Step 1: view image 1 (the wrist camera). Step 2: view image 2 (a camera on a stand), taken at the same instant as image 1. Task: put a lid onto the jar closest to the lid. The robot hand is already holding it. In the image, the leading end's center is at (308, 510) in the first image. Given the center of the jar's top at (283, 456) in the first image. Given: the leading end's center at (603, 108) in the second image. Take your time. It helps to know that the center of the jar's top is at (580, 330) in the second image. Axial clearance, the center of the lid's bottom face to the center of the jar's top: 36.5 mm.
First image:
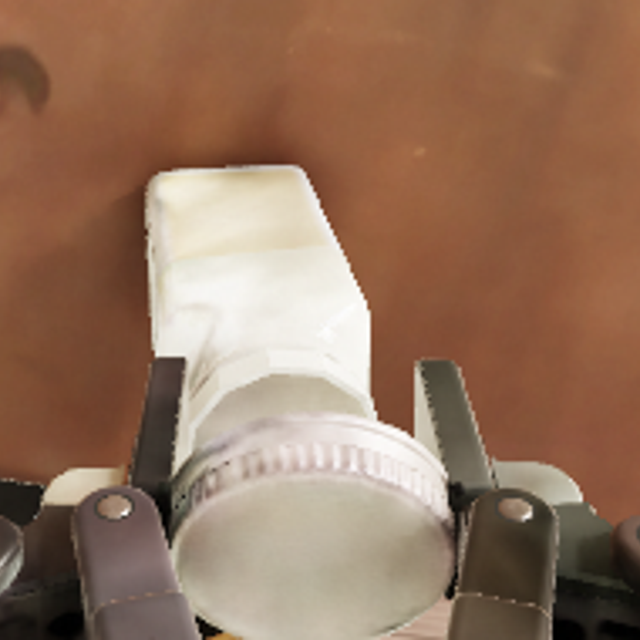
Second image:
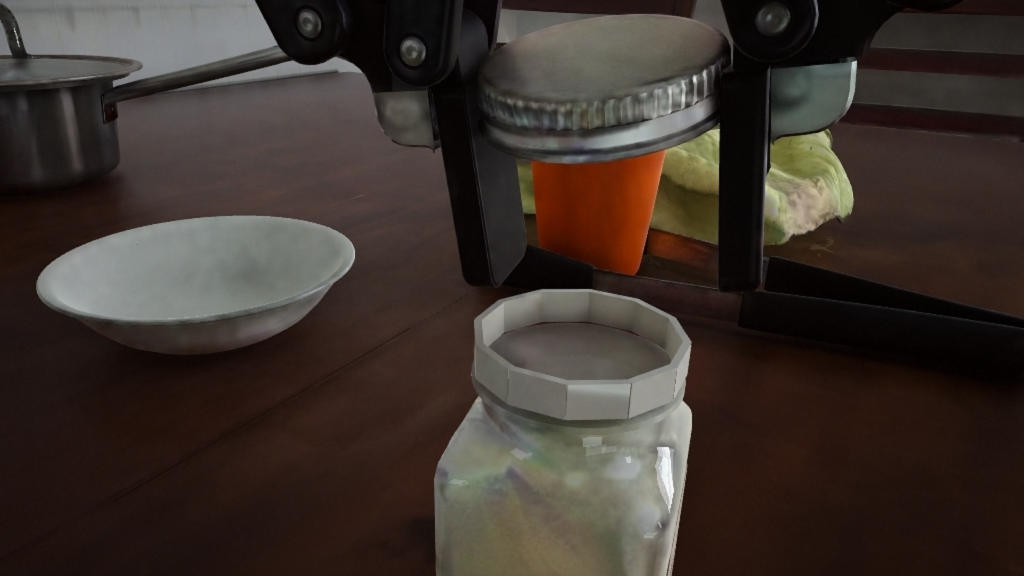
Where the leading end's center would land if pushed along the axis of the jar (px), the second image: (590, 297)
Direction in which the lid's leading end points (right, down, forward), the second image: [0.15, 0.80, 0.57]
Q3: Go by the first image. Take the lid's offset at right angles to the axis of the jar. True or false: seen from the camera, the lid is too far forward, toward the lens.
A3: True
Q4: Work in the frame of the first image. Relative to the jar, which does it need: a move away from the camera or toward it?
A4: away
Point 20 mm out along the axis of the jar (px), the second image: (587, 222)
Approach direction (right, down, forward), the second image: [-0.02, 0.92, 0.39]
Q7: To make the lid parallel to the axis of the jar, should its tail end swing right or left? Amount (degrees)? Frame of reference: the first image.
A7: 9° right
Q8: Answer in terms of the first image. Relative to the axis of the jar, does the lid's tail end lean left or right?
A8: Left
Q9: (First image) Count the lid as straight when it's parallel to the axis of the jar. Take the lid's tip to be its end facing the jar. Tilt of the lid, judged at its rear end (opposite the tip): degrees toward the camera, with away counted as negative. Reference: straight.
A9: -14°
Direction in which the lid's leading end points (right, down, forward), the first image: [0.00, -0.57, 0.82]
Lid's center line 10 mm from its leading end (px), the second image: (598, 52)
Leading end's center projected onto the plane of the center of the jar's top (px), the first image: (275, 387)
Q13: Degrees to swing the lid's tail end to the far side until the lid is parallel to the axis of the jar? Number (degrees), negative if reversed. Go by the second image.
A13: 14
